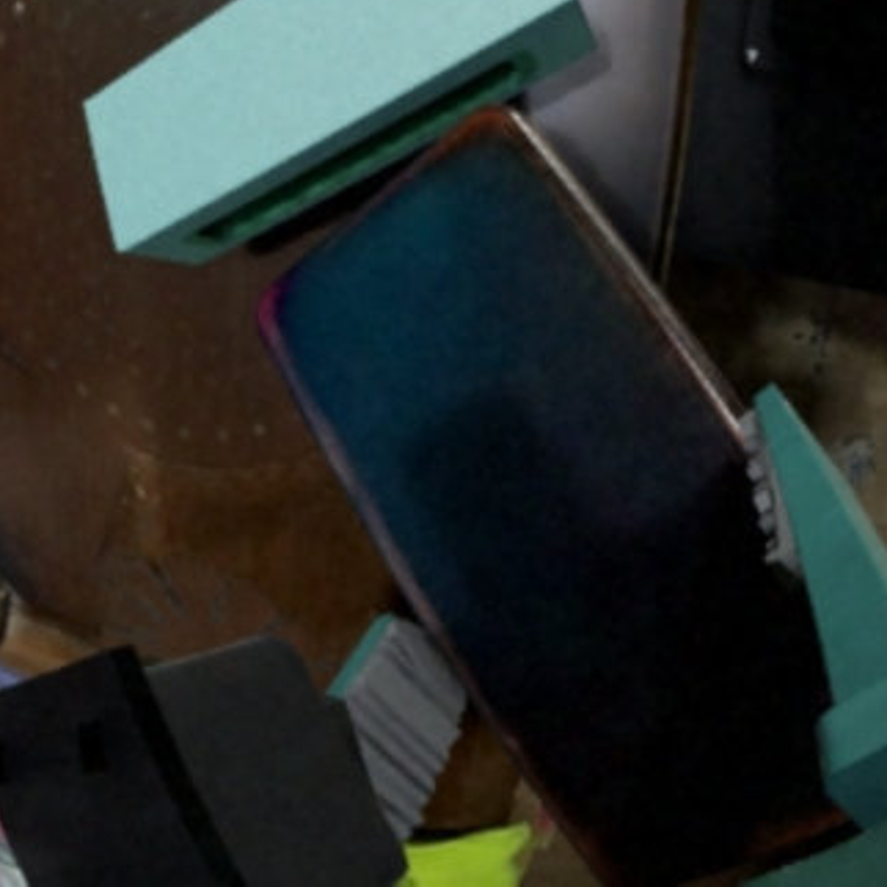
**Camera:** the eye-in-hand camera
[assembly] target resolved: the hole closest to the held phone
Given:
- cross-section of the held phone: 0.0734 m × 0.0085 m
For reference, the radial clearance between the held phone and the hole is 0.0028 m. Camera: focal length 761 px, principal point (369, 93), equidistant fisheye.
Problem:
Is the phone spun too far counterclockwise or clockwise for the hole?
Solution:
Counterclockwise
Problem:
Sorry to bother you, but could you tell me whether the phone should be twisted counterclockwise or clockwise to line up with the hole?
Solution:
Clockwise
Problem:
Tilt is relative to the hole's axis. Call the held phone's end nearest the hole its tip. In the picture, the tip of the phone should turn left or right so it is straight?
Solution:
right
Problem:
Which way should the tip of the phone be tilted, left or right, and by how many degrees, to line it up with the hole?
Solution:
Right, 9 degrees
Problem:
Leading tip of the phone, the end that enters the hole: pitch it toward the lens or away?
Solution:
Toward the lens
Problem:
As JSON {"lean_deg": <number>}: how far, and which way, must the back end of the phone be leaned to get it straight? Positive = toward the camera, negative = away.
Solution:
{"lean_deg": -5}
